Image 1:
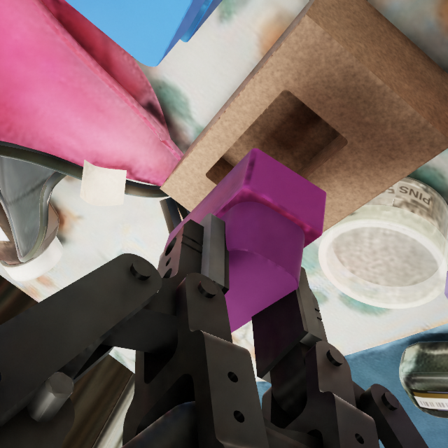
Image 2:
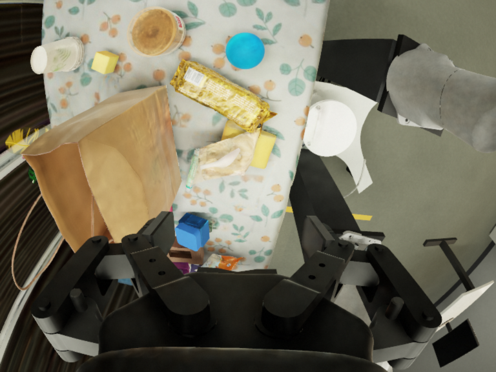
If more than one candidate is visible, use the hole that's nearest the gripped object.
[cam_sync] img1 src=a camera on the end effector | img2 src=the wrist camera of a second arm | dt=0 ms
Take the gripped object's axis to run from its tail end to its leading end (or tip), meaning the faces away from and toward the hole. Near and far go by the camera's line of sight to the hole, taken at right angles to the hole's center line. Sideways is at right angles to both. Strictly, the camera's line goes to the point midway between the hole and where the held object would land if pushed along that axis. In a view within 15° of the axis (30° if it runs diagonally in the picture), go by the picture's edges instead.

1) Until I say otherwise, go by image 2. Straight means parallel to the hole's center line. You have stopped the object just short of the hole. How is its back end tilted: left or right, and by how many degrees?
Right, 6.7°

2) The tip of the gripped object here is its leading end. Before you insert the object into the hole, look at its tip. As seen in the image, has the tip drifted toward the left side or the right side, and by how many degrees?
The left side, 6.7 degrees

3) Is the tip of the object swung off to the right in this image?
No.

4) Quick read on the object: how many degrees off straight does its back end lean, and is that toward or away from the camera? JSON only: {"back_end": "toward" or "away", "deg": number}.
{"back_end": "away", "deg": 8.5}
